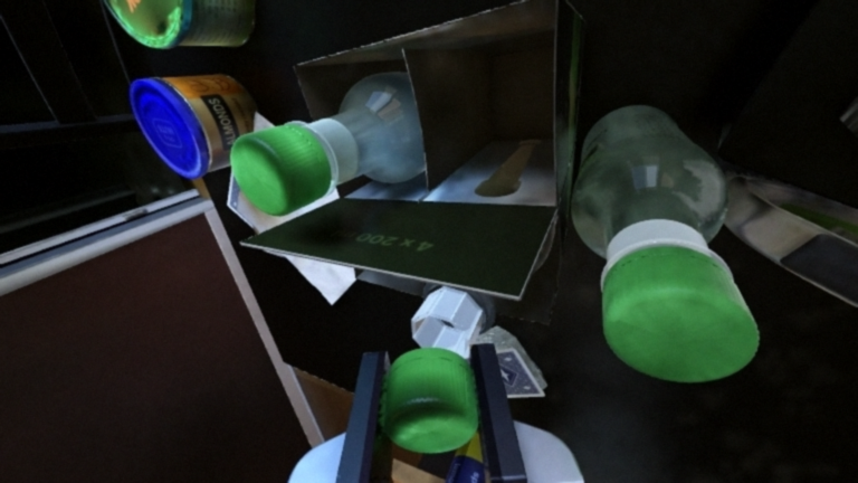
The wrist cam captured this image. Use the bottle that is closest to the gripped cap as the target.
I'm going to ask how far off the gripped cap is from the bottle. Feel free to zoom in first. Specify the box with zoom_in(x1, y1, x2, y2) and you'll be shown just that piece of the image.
zoom_in(320, 270, 520, 470)
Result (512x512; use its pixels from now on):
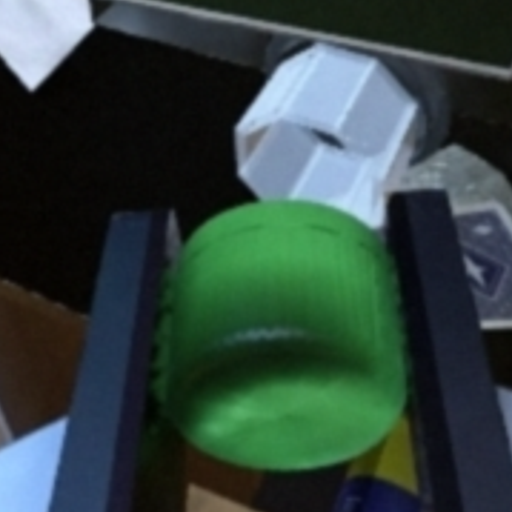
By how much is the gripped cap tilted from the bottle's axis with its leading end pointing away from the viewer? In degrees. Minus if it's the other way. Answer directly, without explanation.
9
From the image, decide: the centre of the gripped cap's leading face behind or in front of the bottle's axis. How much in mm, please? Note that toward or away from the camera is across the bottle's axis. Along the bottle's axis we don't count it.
10.3 mm behind
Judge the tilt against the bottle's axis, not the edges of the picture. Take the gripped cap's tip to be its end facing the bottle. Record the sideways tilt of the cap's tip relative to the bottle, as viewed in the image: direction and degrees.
Left, 25°
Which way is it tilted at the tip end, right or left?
left
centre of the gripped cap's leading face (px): (283, 270)
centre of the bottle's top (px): (306, 176)
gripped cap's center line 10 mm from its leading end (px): (285, 349)
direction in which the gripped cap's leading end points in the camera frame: [-0.01, -0.51, 0.86]
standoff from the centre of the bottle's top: 5.8 mm
